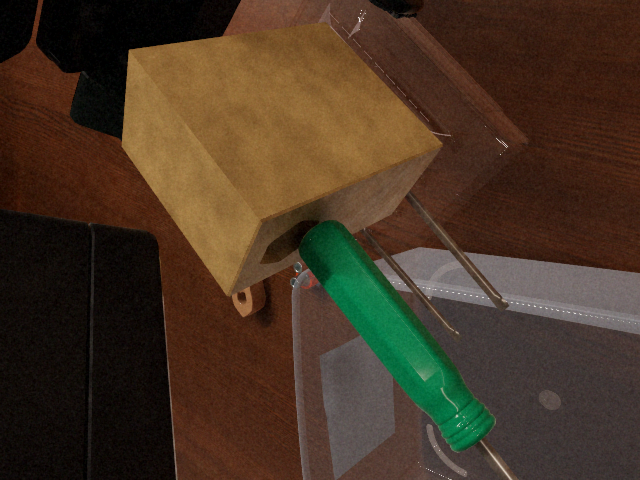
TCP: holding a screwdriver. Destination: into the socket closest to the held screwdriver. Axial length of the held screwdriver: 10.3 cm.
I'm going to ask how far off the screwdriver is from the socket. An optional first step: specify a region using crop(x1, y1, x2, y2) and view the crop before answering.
crop(230, 140, 510, 420)
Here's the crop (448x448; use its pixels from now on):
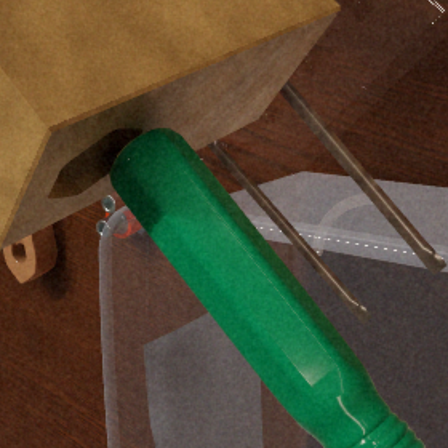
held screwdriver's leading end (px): (134, 145)
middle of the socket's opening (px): (95, 163)
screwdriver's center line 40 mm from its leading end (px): (326, 389)
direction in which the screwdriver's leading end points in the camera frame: [-0.59, -0.75, 0.28]
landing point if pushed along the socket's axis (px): (128, 137)
